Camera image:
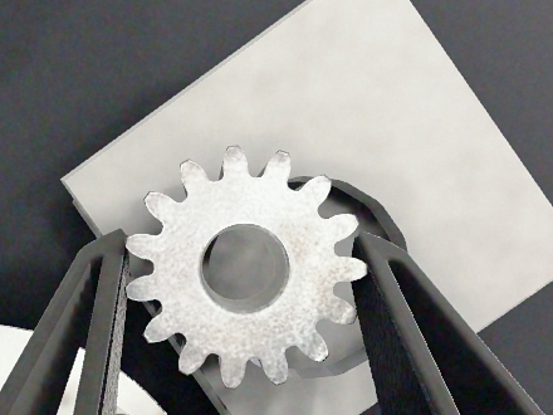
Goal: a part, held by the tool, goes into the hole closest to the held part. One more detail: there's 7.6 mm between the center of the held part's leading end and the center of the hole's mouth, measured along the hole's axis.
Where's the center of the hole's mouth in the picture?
[309, 278]
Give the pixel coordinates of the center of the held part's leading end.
[236, 264]
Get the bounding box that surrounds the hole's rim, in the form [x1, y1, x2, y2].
[208, 177, 410, 378]
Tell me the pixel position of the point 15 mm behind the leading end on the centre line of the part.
[241, 266]
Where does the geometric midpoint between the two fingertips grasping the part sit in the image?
[240, 244]
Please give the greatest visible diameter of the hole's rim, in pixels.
203
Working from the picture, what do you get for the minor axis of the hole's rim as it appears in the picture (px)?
200
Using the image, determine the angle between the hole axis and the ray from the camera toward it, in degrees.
10
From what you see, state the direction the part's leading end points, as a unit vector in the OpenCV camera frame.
[0.01, -0.04, 1.00]
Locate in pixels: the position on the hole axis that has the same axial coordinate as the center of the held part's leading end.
[315, 280]
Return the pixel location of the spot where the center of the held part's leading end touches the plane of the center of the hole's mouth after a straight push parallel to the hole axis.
[234, 263]
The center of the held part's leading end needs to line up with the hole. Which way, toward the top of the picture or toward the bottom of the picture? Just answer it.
down
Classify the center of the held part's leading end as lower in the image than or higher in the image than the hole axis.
higher
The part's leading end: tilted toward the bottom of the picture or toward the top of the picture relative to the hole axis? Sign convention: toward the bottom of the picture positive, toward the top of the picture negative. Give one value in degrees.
0
